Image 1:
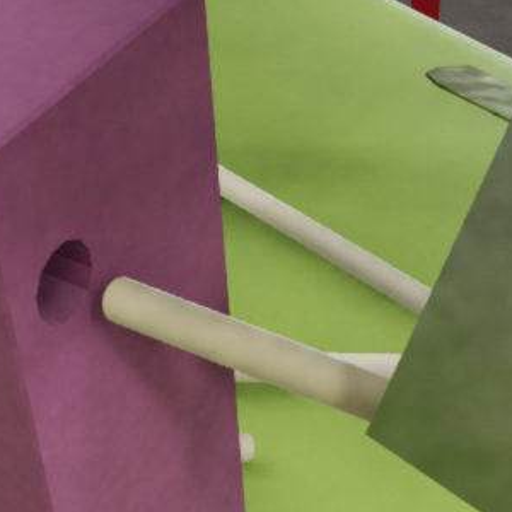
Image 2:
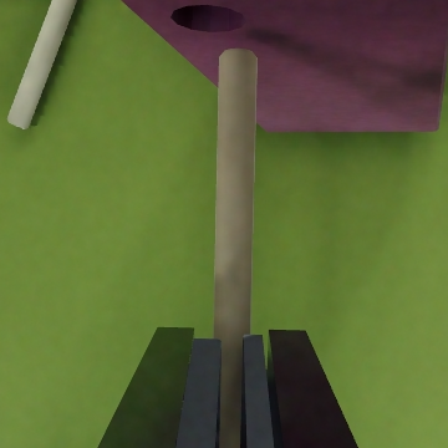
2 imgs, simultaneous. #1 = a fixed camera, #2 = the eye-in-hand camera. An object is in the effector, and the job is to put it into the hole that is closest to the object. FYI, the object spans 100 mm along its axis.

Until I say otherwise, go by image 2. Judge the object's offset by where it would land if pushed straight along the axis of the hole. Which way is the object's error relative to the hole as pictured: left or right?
Right

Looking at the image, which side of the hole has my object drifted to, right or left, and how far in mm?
Right, 3.4 mm

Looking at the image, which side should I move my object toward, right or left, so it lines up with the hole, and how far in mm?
Left, 3.4 mm

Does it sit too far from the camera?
Yes.
